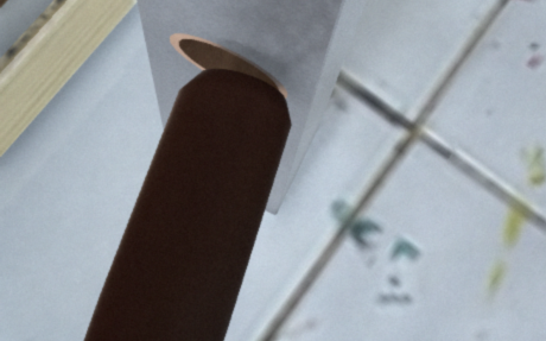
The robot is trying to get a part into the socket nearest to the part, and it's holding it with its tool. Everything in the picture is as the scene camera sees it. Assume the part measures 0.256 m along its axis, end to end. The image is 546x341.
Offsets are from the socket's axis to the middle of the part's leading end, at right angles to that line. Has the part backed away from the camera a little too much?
No
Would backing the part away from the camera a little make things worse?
No
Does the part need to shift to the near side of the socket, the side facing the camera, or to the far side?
far
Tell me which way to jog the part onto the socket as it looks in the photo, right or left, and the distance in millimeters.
Left, 5.0 millimeters
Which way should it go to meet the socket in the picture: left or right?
Left
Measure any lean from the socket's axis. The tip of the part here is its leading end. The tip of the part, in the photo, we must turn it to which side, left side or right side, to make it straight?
right
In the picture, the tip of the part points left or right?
left
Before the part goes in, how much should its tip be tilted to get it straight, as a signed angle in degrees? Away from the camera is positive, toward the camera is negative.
-11°
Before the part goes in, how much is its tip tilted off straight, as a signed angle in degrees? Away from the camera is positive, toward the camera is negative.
+11°
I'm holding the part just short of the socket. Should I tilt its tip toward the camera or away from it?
Toward the camera.
